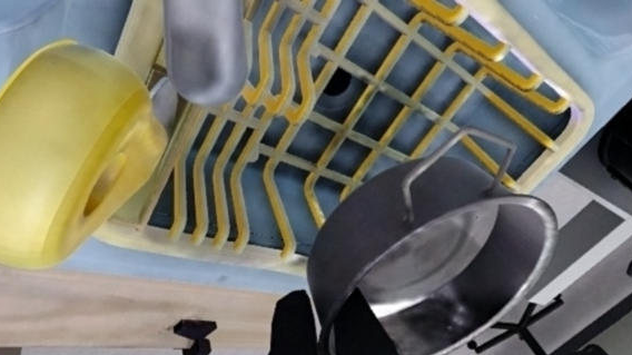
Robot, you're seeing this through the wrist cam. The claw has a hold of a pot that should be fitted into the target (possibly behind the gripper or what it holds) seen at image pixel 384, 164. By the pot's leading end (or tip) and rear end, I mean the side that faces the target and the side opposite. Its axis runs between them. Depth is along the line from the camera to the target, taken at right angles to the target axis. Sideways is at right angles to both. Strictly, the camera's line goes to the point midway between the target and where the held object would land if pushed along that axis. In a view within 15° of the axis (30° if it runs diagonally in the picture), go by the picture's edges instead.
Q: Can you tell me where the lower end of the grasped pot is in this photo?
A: (399, 238)
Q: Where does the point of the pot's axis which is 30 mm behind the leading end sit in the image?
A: (438, 292)
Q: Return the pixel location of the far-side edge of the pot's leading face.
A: (427, 276)
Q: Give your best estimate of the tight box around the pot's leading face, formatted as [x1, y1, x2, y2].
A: [306, 153, 483, 303]
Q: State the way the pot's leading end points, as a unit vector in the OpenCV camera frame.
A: [-0.40, -0.68, 0.62]
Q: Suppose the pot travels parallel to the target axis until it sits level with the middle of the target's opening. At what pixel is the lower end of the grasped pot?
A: (384, 213)
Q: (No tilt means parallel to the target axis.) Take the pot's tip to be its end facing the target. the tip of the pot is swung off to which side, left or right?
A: left
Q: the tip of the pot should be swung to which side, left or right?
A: right
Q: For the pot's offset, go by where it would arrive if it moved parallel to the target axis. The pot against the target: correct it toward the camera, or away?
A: toward the camera
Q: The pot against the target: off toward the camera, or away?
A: away
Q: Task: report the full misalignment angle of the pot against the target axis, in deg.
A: 2.6°
